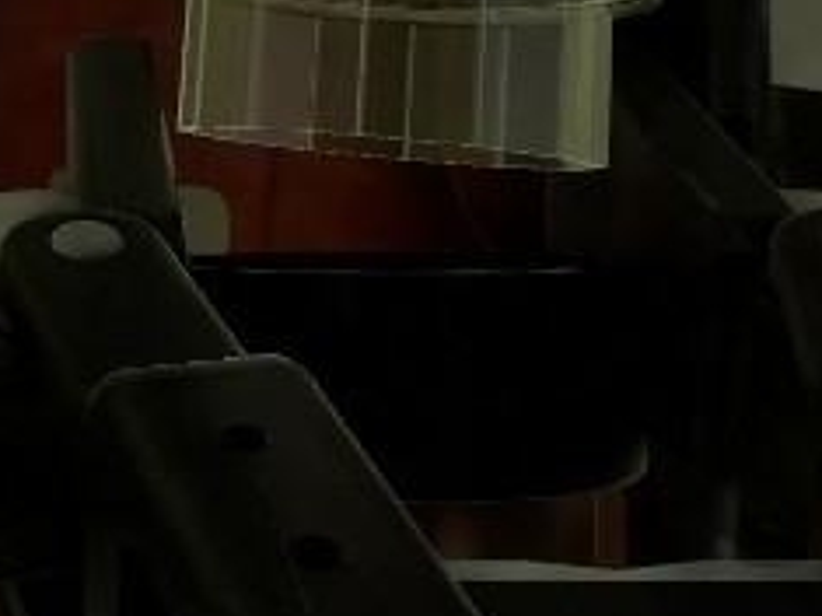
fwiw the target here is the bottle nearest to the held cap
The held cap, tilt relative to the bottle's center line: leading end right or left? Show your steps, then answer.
Leading end at (383, 259)
10 mm back along its center line: (388, 385)
If it were straight, that would be at (376, 384)
The difference has a component of 12.1 px right
At about 12.62 px/mm, that's 12.1 / 12.62 = 1.0 mm
Its back end leans asin(1.0 / 10) = 6° that way, so its leading end points left
Final answer: Left

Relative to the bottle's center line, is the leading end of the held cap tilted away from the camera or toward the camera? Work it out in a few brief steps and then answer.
If it were straight, the held cap would be seen about 90° from end-on
It's seen about 93° from end-on
Its back end leans 93 - 90 = 3° away from the camera, so its leading end points toward the camera
Final answer: Toward

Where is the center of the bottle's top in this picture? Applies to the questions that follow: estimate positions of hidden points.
(383, 148)

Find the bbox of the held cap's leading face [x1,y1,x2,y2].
[137, 248, 642, 272]

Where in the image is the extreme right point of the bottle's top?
(603, 168)

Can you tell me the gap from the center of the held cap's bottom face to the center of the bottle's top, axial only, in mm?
8.9 mm

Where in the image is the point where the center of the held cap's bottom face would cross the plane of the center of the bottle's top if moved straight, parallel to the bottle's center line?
(389, 150)
